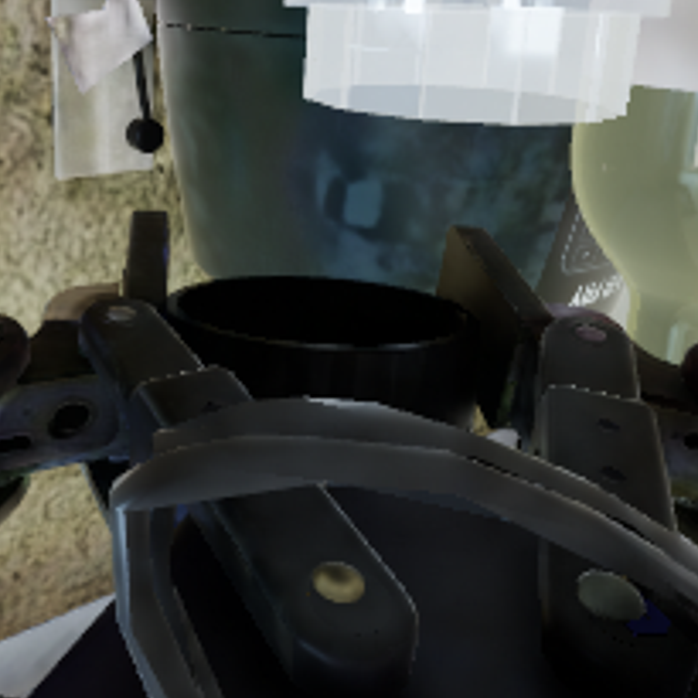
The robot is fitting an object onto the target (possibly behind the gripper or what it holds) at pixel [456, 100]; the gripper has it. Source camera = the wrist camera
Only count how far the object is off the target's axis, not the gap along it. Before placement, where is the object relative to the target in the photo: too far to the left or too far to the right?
It's too far to the left.
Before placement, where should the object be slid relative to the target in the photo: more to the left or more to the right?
It should be slid more to the right.
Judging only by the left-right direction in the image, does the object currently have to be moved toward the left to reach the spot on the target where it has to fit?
No
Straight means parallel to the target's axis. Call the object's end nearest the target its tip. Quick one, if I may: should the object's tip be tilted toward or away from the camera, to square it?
Toward
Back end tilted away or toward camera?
toward
